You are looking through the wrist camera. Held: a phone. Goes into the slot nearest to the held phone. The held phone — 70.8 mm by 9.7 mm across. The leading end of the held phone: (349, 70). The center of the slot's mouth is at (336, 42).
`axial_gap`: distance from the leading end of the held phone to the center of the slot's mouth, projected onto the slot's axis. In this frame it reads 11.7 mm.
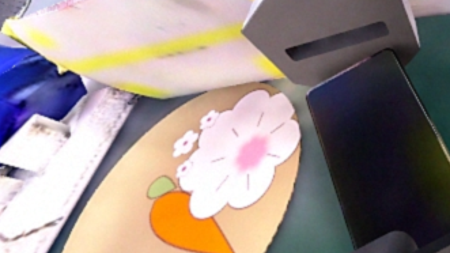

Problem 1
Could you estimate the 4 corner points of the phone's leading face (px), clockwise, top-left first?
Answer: (305, 90), (388, 45), (391, 50), (311, 94)

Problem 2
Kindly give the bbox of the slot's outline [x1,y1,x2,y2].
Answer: [283, 20, 390, 61]

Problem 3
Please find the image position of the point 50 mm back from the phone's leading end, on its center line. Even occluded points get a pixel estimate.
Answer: (376, 133)

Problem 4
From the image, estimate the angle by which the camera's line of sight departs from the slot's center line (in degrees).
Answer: 46°

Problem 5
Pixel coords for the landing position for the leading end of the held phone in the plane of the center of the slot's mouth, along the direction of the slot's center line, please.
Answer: (349, 58)

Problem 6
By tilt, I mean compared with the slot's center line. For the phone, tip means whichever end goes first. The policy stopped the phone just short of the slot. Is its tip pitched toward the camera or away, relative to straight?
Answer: Its tip is pitched toward the camera.

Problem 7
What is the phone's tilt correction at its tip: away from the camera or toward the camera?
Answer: The tip needs 7° away from the camera.

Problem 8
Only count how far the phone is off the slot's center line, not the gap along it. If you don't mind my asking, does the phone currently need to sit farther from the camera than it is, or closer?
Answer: closer

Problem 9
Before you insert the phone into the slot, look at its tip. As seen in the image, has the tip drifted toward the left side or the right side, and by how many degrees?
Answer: The left side, 22 degrees

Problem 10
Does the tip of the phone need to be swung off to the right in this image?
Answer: Yes.
